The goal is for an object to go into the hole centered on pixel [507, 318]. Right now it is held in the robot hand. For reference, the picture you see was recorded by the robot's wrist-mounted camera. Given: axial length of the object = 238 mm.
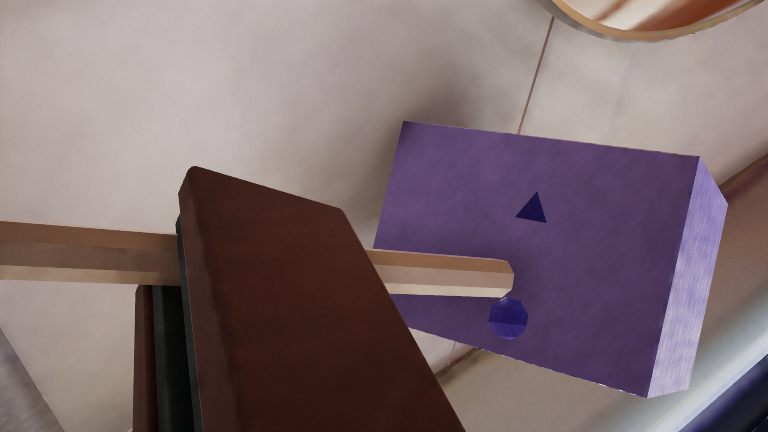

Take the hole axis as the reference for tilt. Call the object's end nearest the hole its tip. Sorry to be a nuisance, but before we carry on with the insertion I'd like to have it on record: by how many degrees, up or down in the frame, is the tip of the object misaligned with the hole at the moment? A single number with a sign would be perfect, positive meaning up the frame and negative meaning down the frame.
+6°
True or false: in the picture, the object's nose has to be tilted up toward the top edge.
False
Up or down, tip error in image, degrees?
Up 6°
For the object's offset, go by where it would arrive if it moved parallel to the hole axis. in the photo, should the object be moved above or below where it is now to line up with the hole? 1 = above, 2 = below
2
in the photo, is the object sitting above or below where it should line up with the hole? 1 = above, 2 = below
1
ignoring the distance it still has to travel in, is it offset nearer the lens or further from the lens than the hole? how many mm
nearer the lens, 7.7 mm
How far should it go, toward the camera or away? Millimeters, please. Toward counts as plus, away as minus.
-7.7 mm
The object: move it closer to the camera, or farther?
Farther
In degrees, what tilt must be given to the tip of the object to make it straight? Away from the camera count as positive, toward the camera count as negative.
+16°
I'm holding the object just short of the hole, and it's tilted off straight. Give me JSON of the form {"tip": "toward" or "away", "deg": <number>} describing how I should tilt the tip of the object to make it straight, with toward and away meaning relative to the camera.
{"tip": "away", "deg": 16}
